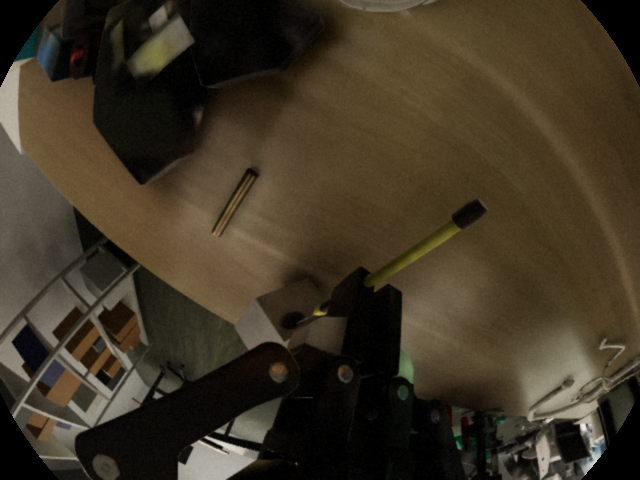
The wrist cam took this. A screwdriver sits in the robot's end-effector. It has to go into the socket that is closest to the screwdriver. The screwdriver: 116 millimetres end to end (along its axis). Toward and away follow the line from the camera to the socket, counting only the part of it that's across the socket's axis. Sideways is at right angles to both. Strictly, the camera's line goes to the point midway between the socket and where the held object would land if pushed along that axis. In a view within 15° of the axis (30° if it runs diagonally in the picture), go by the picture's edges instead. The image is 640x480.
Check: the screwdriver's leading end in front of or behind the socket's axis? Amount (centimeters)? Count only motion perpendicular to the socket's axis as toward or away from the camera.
In front, 0.57 cm
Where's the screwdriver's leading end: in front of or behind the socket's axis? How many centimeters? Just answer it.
In front, 0.57 cm
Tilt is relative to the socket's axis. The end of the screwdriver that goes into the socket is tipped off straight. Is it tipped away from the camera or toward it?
away
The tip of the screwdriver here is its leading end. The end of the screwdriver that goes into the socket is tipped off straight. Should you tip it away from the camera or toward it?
toward
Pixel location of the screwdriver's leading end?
x=295, y=323
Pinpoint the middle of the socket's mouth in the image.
x=292, y=320
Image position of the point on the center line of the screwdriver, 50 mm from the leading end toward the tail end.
x=346, y=295
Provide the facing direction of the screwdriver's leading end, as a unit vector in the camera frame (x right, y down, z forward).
[-0.51, 0.51, 0.69]
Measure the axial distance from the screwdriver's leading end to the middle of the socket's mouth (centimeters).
0.66 cm
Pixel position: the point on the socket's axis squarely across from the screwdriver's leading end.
x=297, y=315
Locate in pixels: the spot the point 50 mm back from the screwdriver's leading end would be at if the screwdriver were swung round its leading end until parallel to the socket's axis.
x=347, y=276
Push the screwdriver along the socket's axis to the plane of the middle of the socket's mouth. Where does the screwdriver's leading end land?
x=290, y=328
